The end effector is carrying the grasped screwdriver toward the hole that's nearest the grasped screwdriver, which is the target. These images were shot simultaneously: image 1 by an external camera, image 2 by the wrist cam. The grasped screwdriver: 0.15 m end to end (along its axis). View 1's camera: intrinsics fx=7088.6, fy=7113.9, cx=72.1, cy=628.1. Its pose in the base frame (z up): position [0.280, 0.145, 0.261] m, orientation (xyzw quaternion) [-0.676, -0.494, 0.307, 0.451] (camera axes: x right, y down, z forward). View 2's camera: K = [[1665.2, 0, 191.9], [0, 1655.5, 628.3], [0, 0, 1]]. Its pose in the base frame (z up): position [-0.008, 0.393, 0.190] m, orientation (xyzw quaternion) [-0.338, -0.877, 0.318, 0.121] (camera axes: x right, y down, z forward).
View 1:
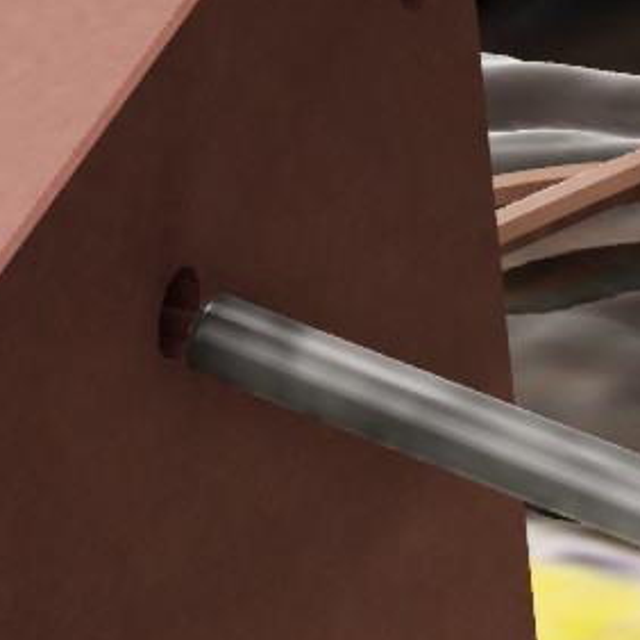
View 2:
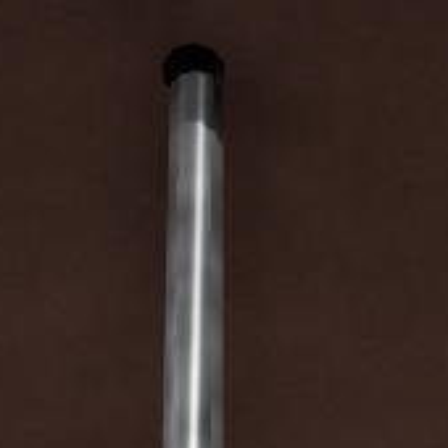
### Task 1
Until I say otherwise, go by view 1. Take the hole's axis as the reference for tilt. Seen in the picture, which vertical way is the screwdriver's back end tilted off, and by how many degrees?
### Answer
Down, 9°
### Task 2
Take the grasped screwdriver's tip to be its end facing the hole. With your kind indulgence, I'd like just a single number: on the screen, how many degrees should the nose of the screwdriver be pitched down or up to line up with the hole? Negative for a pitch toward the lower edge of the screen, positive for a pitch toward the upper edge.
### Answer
-9°
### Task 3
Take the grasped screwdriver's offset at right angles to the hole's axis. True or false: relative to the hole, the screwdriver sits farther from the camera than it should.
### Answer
True
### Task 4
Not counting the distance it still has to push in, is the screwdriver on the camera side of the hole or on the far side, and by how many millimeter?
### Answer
On the far side, 1 mm.
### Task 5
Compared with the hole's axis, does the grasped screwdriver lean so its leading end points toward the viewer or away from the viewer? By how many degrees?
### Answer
Toward, 7°
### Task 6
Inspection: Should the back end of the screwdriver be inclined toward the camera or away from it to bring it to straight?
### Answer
The back end should be inclined 7° toward the camera.
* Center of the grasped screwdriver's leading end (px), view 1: (199,328)
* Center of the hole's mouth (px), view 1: (179,314)
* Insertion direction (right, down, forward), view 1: [-0.90, -0.20, 0.39]
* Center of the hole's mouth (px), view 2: (193,72)
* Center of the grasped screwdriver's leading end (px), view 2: (196,87)
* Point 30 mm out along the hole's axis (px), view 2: (175,270)
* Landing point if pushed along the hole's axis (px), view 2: (197,80)
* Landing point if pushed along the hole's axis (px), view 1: (181,324)
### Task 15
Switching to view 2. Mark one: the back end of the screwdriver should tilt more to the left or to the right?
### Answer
left
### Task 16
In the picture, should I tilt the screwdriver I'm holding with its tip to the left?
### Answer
No
